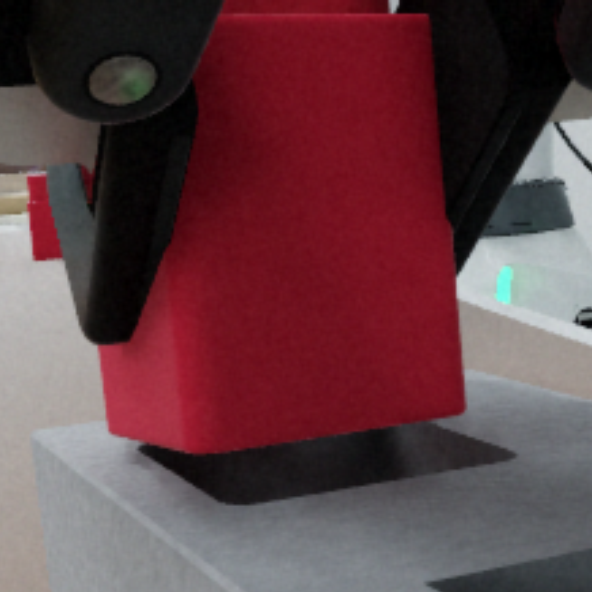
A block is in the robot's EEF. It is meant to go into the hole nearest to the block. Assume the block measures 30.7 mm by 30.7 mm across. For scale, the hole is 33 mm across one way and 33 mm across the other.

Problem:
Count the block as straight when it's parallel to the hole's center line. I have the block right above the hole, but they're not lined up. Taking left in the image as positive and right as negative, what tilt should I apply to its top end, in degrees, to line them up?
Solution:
-2°

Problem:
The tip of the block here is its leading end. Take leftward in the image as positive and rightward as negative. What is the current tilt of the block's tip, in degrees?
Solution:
-2°

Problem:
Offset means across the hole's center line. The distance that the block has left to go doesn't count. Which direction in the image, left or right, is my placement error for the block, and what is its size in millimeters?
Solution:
Left, 3.9 mm

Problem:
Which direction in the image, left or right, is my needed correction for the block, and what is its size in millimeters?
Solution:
Right, 3.9 mm

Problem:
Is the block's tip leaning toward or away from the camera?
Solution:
It's leaning toward the camera.

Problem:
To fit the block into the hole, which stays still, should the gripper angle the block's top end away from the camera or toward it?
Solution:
Angle the top end 5 degrees toward the camera.
